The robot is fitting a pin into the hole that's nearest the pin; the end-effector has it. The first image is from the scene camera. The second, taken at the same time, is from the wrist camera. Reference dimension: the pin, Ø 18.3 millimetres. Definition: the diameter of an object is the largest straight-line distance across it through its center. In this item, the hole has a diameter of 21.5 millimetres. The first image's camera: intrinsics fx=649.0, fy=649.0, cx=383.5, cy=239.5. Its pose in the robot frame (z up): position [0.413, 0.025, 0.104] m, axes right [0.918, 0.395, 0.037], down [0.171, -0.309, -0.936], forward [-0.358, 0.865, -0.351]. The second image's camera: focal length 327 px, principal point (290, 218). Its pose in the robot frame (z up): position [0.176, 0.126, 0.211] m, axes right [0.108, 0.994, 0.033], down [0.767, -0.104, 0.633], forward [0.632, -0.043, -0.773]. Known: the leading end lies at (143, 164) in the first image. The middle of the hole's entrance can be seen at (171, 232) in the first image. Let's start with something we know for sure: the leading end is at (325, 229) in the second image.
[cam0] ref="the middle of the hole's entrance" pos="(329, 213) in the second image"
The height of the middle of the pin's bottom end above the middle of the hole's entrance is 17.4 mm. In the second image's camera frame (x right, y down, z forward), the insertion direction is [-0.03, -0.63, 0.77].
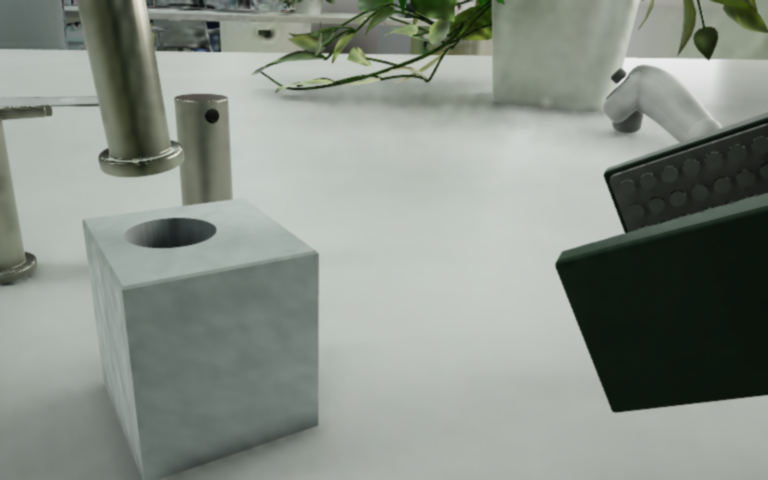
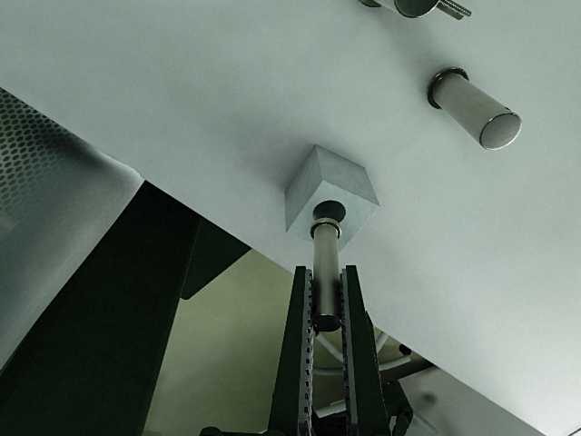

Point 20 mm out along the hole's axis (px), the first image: (164, 151)
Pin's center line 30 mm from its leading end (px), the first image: (117, 28)
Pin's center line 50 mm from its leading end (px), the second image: (326, 297)
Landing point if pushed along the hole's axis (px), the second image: (322, 211)
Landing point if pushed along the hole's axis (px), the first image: (150, 235)

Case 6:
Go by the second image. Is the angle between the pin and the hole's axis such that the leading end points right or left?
Right

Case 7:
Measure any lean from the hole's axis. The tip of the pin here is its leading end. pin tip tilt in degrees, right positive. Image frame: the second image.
6

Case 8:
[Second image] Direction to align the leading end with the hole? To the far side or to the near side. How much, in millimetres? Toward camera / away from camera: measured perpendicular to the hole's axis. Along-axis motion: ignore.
Far side, 3.0 mm

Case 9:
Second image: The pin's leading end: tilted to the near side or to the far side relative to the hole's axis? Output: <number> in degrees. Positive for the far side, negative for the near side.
2

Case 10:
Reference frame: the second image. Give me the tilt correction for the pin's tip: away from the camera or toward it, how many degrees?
Toward the camera, 2°

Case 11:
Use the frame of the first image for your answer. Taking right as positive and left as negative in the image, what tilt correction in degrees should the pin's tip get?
-5°

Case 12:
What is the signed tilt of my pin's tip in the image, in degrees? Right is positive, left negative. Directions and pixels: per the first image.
5°

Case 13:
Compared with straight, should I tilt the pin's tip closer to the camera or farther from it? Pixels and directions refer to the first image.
Closer to the camera.

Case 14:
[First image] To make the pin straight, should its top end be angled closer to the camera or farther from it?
It should be angled farther from the camera.

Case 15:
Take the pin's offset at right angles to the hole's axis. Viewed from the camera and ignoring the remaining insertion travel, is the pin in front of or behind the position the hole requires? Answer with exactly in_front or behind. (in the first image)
in_front

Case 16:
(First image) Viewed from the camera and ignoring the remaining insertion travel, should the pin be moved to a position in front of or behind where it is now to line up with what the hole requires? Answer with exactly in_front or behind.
behind
